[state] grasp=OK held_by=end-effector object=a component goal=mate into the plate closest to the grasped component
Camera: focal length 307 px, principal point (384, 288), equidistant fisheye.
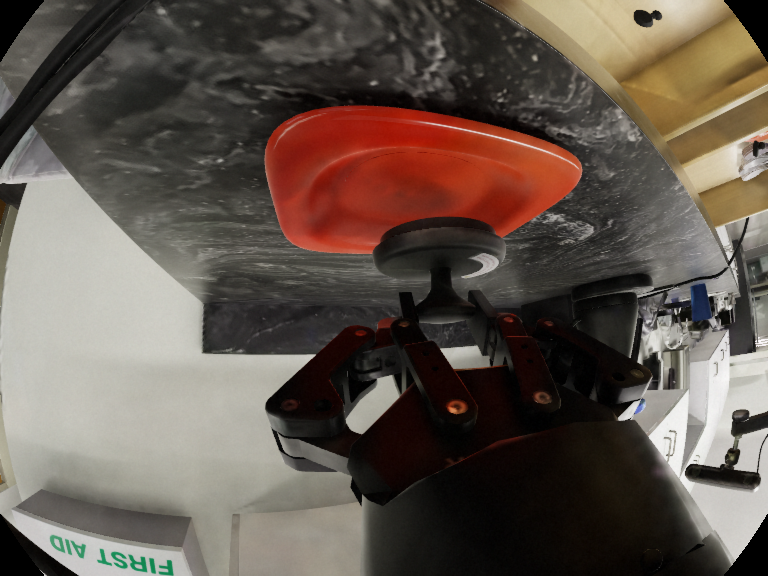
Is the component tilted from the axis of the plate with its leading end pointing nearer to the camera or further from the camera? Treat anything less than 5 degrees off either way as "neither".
neither

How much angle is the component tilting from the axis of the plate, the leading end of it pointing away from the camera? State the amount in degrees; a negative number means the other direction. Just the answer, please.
1

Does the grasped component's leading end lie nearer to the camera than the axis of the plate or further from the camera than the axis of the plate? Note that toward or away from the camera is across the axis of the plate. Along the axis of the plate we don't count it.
Further

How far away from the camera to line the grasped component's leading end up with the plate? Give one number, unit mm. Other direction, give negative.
-11.7

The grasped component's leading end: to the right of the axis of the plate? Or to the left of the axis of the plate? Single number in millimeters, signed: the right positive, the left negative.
12.1

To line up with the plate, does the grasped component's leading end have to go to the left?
Yes

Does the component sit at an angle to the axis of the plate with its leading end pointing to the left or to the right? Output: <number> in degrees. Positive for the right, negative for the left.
1

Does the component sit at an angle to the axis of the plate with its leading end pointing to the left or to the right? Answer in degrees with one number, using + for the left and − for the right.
-1
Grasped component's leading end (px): (438, 240)
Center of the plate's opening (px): (414, 216)
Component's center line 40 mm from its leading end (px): (443, 310)
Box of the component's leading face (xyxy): [380, 216, 495, 257]
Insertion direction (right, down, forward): [-0.04, -0.98, 0.19]
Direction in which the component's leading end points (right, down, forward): [-0.03, -0.98, 0.20]
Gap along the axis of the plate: 11.2 mm
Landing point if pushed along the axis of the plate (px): (436, 222)
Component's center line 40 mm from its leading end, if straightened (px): (443, 310)
